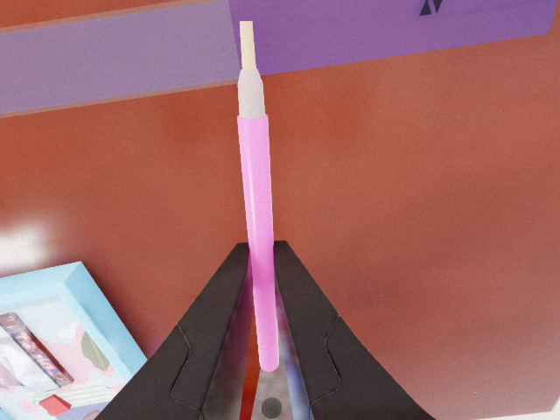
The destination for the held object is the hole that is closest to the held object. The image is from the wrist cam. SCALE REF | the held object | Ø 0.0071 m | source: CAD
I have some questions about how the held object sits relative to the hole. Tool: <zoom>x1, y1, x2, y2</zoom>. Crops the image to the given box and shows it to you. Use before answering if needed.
<zoom>200, 270, 350, 420</zoom>
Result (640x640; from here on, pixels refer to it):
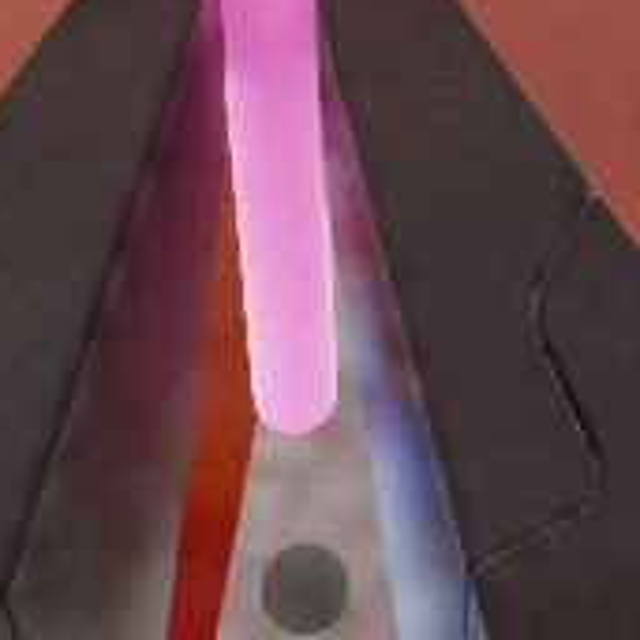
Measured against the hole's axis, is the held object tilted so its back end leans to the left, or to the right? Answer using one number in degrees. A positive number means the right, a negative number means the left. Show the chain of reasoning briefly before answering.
Leading end at (295, 394)
30 mm back along its center line: (277, 136)
If it were straight, that would be at (283, 141)
The difference has a component of 5.7 px to the left
At about 13.26 px/mm, that's 5.7 / 13.26 = 0.4 mm
Its back end leans asin(0.4 / 30) = 1° that way, so its leading end points to the right
Answer: -1
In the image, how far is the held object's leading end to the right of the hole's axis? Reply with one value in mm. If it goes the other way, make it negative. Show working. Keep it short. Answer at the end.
Leading end at (295, 394), hole at (305, 587)
Gap along the axis ≈ 24.8 mm
Pushed straight in, it lands at (303, 559)
Its miss has a component of 0.9 px to the left
Scale that way ≈ 10.6 px/mm
Offset = 0.9 / 10.6 = 0.1 mm
Answer: -0.1
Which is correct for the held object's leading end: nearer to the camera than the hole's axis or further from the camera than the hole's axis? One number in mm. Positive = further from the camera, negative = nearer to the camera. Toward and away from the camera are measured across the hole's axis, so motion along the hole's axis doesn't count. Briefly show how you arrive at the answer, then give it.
Leading end at (295, 394), hole at (305, 587)
Gap along the axis ≈ 24.8 mm
Pushed straight in, it lands at (303, 559)
Its miss has a component of 28.5 px further from the camera
Scale that way ≈ 10.89 px/mm
Offset = 28.5 / 10.89 = 2.6 mm
Answer: 2.6
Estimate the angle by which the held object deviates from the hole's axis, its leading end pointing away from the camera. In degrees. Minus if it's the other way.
-1
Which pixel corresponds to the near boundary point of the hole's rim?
(307, 635)
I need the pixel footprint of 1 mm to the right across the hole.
10.7
